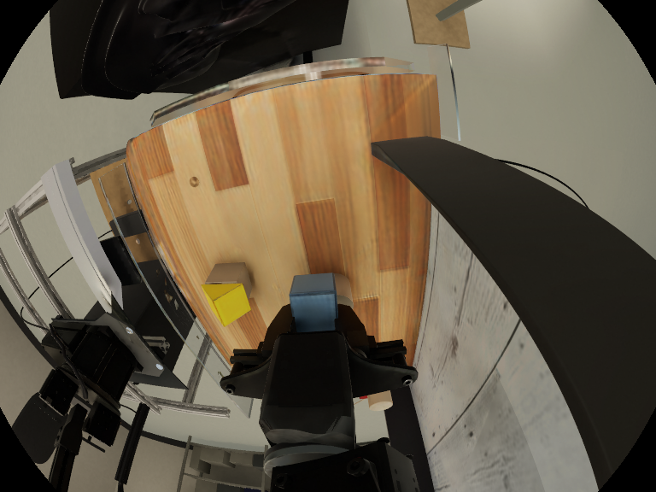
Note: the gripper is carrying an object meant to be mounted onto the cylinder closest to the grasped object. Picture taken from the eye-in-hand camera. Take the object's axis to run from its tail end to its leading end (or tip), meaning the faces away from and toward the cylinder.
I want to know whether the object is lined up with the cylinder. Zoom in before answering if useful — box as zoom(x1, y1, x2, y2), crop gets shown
zoom(270, 240, 380, 350)
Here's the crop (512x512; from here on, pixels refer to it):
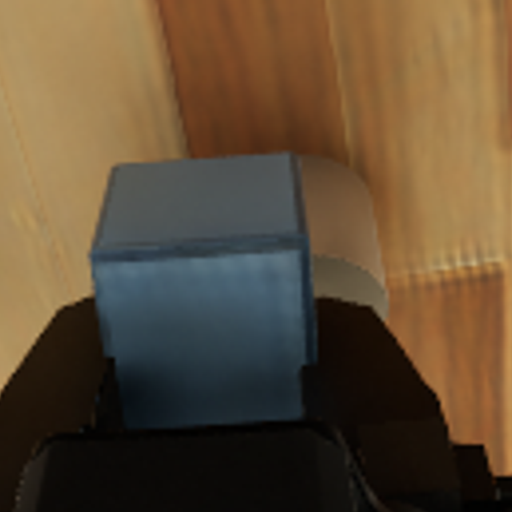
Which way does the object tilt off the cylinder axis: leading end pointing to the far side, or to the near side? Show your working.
If it were straight, the object would be seen about 45° from end-on
It's seen about 32° from end-on
Its tail end leans 45 - 32 = 13° to the near side, so its leading end points to the far side
So: Far side
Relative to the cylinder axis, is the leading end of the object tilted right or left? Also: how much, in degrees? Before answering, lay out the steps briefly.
Leading end at (221, 329)
20 mm back along its center line: (220, 403)
If it were straight, that would be at (222, 425)
The difference has a component of 0.0 px left
At about 6.98 px/mm, that's 0.0 / 6.98 = 0.0 mm
Its tail end leans asin(0.0 / 20) = 0° that way
So: 0 deg
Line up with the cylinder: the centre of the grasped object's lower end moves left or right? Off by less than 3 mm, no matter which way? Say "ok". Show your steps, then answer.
Leading end at (221, 329), cylinder at (309, 315)
Gap along the axis ≈ 17.5 mm
Pushed straight on, it lands at (221, 256)
Its miss has a component of 84.7 px left
Scale that way ≈ 5.81 px/mm
Offset = 84.7 / 5.81 = 14.6 mm
So: Right
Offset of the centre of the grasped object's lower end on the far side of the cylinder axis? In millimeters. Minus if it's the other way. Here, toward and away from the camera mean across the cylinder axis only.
-15.0
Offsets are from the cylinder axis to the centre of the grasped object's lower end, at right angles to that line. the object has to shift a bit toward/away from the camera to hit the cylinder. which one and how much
away, 15.0 mm
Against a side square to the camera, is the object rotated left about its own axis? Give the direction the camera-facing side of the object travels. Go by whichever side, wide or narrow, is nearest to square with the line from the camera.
Yes
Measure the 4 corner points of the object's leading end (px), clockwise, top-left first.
(109, 160), (299, 147), (320, 471), (155, 481)
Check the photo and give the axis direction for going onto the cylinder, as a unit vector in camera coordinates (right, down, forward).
[-0.04, -0.50, 0.86]
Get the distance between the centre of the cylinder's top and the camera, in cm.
20.8 cm
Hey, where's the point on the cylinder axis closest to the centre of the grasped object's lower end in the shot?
(315, 388)
